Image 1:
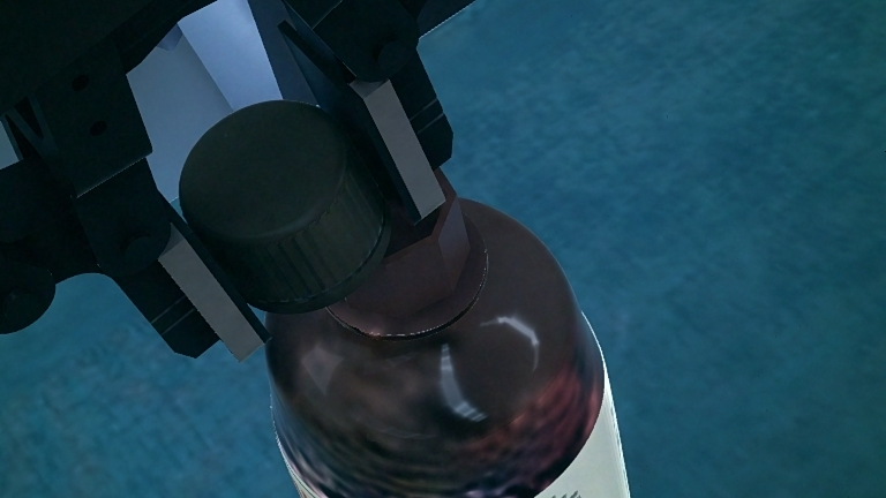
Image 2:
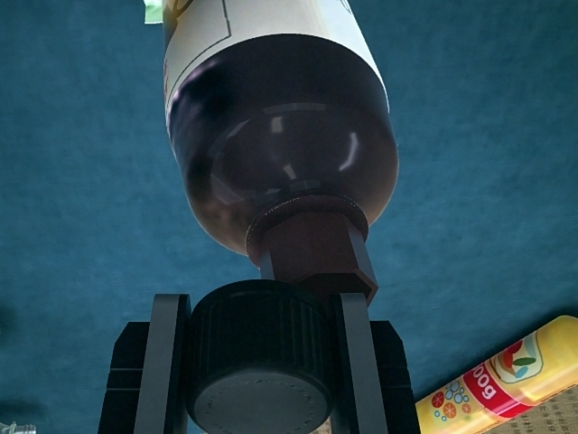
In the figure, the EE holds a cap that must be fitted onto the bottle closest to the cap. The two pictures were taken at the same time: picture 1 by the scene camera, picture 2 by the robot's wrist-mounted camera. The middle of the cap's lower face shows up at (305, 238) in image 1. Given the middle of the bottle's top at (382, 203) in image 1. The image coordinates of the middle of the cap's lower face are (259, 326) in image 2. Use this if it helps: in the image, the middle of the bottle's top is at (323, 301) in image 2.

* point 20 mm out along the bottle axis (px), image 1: (359, 131)
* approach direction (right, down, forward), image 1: [0.16, 0.57, 0.81]
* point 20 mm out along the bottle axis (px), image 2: (342, 384)
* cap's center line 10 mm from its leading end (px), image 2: (260, 366)
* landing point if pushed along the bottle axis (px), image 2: (256, 309)
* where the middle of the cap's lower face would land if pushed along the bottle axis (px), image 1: (310, 253)
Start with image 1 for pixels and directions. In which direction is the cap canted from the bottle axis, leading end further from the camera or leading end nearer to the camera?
nearer
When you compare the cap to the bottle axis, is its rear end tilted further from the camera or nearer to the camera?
further
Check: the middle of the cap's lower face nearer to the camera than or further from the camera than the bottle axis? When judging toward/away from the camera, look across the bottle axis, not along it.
nearer
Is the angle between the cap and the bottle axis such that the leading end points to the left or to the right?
right
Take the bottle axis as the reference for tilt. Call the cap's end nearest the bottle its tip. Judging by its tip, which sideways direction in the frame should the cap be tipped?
Left
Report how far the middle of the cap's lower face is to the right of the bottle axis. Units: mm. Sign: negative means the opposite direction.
-14
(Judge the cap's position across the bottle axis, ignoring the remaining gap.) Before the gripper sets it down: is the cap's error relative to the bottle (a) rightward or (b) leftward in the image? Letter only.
b
